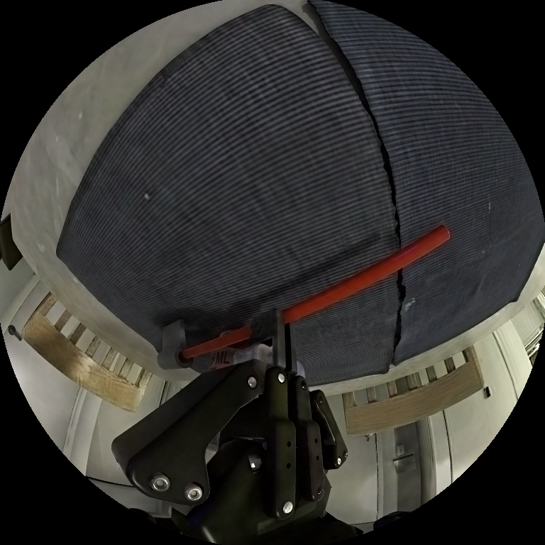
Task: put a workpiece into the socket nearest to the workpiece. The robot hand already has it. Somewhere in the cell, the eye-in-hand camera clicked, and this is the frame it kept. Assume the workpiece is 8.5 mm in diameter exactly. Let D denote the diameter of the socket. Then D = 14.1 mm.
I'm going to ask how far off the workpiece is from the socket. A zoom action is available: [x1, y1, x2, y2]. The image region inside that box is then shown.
[130, 300, 230, 400]
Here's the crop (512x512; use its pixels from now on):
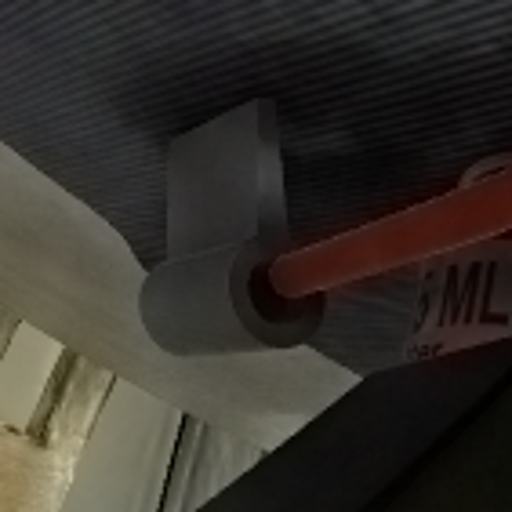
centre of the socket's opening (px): (278,291)
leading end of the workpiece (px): (287,277)
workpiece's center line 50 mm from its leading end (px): (433,227)
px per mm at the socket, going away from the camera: 4.1
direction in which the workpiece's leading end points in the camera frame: [-0.78, 0.46, 0.43]
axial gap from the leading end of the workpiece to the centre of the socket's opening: 2.5 mm
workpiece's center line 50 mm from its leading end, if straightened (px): (449,239)
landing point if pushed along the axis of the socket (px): (281,278)
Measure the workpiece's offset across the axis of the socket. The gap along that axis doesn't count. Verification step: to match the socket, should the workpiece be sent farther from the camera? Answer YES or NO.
NO
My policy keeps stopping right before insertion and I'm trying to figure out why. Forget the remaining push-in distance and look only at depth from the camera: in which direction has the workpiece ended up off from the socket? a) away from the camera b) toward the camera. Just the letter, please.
a
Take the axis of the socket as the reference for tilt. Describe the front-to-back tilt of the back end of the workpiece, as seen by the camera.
Leaning toward the camera
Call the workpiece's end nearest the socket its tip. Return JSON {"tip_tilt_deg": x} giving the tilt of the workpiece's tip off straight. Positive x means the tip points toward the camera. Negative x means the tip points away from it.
{"tip_tilt_deg": -3}
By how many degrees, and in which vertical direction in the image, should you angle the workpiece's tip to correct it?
3° up
